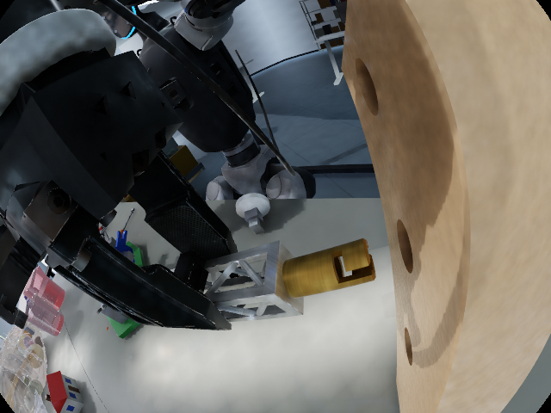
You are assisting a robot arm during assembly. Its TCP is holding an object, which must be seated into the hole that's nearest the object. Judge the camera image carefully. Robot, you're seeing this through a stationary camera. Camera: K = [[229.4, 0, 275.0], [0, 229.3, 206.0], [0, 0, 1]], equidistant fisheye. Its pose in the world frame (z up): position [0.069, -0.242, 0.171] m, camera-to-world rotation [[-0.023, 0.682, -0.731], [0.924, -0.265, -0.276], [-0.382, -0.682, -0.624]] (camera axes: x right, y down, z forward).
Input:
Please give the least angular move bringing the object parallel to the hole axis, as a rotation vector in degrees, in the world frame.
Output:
[-8, 0, 1]
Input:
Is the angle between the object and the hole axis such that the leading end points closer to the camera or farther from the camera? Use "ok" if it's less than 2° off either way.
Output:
closer
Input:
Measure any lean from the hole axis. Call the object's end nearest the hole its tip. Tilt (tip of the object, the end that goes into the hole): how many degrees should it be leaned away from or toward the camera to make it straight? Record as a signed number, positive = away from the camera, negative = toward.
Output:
7°
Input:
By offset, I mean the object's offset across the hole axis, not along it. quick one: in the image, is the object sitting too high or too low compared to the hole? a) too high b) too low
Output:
b
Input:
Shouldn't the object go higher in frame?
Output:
Yes
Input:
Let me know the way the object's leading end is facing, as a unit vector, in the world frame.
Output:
[0.05, 0.99, 0.13]
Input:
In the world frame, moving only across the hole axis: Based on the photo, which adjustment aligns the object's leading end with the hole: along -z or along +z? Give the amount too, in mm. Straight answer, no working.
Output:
+z, 2.0 mm
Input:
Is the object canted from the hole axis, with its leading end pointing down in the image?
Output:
no
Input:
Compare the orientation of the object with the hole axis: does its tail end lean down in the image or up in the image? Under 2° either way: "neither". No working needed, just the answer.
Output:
down
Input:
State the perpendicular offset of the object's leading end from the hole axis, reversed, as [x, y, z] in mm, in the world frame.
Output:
[-0.1, 0.0, 2.0]
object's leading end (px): x=371, y=258
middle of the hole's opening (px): x=404, y=246
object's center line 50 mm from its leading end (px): x=248, y=287
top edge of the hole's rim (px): x=398, y=219
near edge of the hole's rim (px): x=410, y=244
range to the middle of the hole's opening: 8.0 cm
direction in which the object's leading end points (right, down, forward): [0.86, -0.32, -0.39]
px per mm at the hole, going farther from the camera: 0.6
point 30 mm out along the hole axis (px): x=318, y=266
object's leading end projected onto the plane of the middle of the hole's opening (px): x=404, y=249
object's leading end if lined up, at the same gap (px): x=370, y=255
